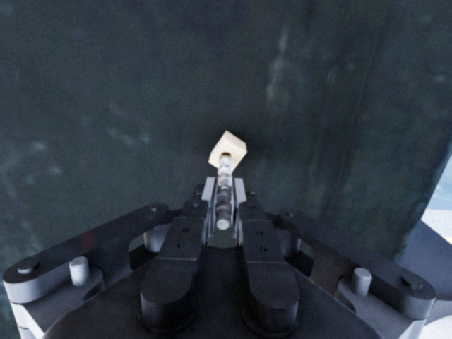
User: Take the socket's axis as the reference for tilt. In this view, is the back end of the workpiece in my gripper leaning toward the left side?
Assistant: No
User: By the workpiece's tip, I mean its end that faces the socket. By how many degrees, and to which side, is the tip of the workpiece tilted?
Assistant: 2° to the left
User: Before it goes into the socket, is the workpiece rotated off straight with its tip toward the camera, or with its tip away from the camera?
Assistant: It's rotated with its tip toward the camera.
